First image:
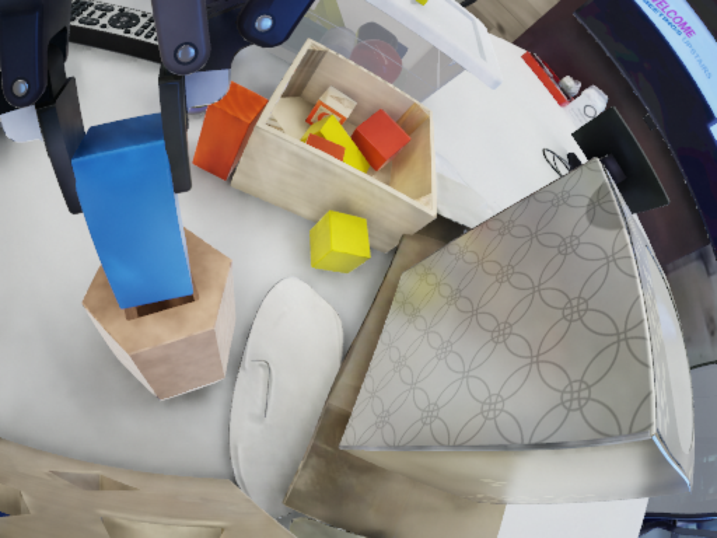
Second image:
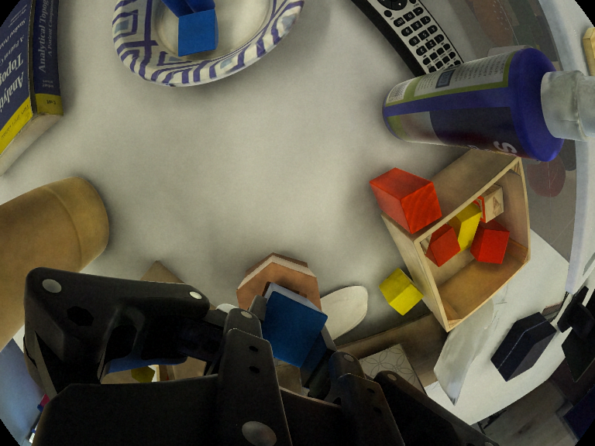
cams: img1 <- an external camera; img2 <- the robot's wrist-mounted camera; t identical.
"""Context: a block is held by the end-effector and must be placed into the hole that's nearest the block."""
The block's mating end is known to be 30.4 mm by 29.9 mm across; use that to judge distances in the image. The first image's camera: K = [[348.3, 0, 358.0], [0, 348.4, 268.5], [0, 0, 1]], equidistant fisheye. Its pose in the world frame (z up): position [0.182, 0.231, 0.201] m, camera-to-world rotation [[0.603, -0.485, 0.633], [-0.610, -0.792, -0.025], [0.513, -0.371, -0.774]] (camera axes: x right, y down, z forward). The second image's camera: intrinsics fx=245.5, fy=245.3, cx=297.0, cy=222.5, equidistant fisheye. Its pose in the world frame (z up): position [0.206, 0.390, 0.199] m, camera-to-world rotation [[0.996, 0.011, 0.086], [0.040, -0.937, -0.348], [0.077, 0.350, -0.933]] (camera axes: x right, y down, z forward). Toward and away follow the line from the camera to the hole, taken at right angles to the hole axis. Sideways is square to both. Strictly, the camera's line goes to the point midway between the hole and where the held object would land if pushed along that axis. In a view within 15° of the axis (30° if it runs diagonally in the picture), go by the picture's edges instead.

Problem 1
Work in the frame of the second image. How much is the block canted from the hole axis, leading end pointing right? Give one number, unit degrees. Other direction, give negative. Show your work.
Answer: Leading end at (280, 309)
50 mm back along its center line: (286, 325)
If it were straight, that would be at (282, 338)
The difference has a component of 4.2 px right
At about 1.96 px/mm, that's 4.2 / 1.96 = 2.1 mm
Its back end leans asin(2.1 / 50) = 2° that way, so its leading end points left
Final answer: -2

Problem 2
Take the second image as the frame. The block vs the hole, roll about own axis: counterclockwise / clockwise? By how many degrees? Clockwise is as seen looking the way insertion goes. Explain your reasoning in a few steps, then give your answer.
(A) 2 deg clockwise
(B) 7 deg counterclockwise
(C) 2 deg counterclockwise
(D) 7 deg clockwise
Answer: Across its leading end, its midline runs from (262, 299) to (299, 317)
Matched to the hole, that would run from (261, 302) to (300, 315)
So it's rolled about 7° clockwise
Final answer: D

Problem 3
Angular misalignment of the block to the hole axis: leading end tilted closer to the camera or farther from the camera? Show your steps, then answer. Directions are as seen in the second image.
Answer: If it were straight, the block would be seen about 18° from end-on
It's seen about 10° from end-on
Its back end leans 18 - 10 = 8° closer to the camera, so its leading end points farther from the camera
Final answer: Farther
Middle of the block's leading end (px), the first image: (155, 276)
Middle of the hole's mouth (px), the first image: (155, 280)
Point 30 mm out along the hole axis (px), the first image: (140, 224)
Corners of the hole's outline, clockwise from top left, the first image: (117, 261), (183, 244), (200, 299), (126, 321)
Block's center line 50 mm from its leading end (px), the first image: (126, 159)
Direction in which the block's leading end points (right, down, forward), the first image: [-0.15, 0.74, 0.66]
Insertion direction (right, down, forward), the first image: [-0.24, 0.64, 0.73]
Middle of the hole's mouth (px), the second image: (280, 307)
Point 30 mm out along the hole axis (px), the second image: (281, 322)
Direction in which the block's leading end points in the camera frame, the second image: [-0.12, 0.18, 0.98]
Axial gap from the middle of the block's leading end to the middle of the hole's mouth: 2.6 mm
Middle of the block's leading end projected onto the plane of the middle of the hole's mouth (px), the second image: (280, 307)
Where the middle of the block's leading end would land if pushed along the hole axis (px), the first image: (156, 280)
